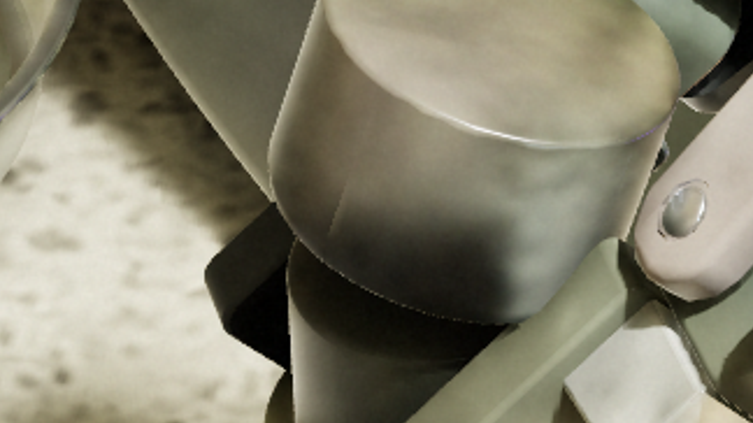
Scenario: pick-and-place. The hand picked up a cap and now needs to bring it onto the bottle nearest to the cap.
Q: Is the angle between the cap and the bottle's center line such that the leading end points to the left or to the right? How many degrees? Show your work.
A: Leading end at (438, 216)
10 mm back along its center line: (472, 119)
If it were straight, that would be at (435, 124)
The difference has a component of 37.5 px to the right
At about 12.28 px/mm, that's 37.5 / 12.28 = 3.1 mm
Its rear end leans asin(3.1 / 10) = 18° that way, so its leading end points to the left
Answer: 18° left
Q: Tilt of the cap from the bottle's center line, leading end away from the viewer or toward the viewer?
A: Toward
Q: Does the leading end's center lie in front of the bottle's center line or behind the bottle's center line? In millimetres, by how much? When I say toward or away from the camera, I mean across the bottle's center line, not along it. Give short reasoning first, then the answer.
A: Leading end at (438, 216), bottle at (434, 262)
Gap along the axis ≈ 5.7 mm
Pushed straight on, it lands at (440, 267)
Its miss has a component of 4.6 px toward the viewer
Scale that way ≈ 8.05 px/mm
Offset = 4.6 / 8.05 = 0.6 mm
Answer: 0.6 mm in front
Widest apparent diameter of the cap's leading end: 362 px
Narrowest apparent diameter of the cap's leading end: 199 px
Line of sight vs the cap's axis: 57°
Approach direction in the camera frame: [0.02, 0.74, 0.67]
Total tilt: 19°
